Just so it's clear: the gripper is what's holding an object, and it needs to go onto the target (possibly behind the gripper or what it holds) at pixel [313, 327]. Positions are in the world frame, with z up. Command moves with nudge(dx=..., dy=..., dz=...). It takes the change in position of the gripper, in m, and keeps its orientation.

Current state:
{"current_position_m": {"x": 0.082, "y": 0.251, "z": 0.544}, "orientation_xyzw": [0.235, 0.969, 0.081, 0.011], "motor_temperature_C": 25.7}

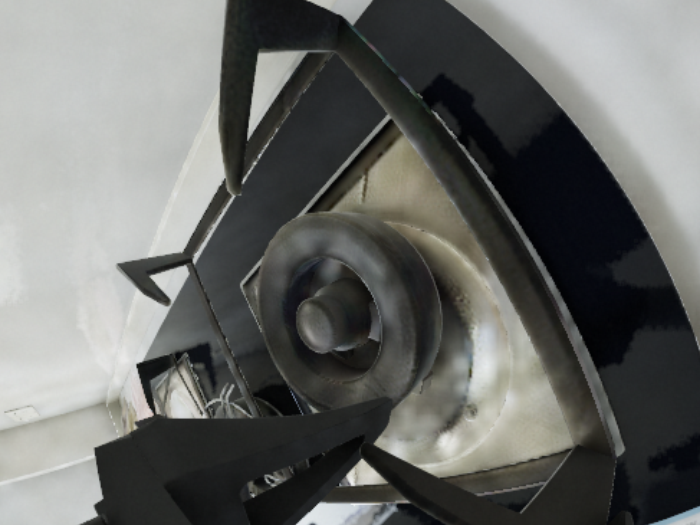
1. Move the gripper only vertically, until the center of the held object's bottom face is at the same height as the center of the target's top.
nudge(dx=0.000, dy=0.000, dz=-0.006)
